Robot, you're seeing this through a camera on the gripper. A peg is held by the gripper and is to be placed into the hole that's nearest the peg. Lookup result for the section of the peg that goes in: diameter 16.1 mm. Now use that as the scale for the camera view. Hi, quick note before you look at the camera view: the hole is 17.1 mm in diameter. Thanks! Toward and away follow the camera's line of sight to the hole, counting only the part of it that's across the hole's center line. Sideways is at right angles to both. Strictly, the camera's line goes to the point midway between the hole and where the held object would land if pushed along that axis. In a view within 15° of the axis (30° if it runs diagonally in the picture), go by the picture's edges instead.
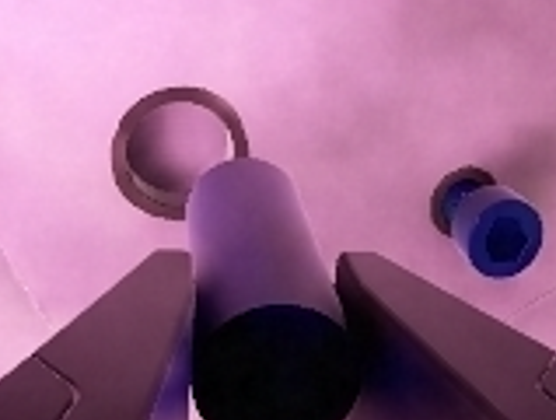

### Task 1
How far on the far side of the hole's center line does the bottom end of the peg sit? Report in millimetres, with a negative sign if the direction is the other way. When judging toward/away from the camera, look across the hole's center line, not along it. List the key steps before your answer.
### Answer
Leading end at (243, 211), hole at (179, 155)
Gap along the axis ≈ 21.2 mm
Pushed straight in, it lands at (224, 170)
Its miss has a component of 30.4 px farther from the camera
Scale that way ≈ 6.07 px/mm
Offset = 30.4 / 6.07 = 5.0 mm
=> 5.0
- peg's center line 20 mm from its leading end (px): (255, 266)
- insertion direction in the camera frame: [-0.04, -0.15, 0.99]
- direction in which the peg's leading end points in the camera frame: [0.04, -0.16, 0.99]
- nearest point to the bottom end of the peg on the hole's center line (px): (192, 195)
